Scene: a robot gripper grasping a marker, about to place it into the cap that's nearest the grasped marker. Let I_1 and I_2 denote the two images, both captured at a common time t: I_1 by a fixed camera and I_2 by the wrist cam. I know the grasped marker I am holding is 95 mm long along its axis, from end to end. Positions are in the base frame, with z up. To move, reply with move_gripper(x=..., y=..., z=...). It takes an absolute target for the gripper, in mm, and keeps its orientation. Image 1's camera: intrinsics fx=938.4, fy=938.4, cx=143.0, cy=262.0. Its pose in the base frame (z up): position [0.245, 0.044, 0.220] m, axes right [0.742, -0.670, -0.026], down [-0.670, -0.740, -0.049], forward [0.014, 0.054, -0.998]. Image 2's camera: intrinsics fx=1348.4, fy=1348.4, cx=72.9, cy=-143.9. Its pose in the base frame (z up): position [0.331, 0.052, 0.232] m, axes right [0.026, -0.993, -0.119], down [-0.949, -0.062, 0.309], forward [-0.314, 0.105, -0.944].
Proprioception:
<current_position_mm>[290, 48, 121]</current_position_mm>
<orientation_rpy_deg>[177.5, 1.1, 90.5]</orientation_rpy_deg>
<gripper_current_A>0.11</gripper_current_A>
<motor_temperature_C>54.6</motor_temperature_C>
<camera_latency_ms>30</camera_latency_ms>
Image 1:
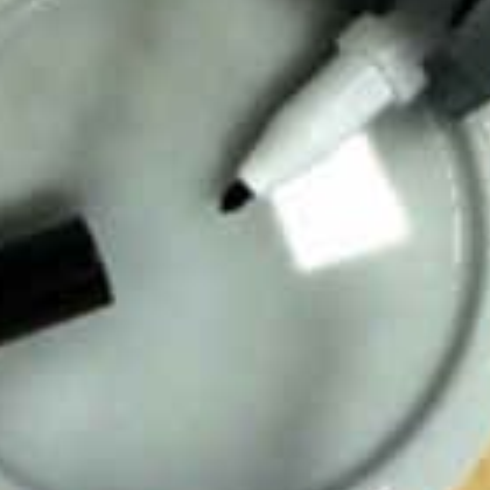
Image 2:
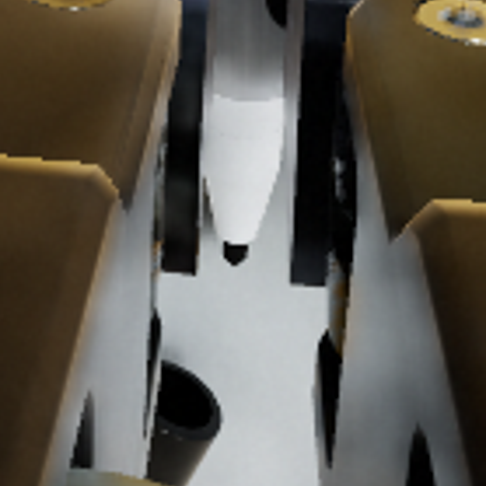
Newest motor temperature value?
54.6 C
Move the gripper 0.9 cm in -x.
move_gripper(x=281, y=48, z=121)
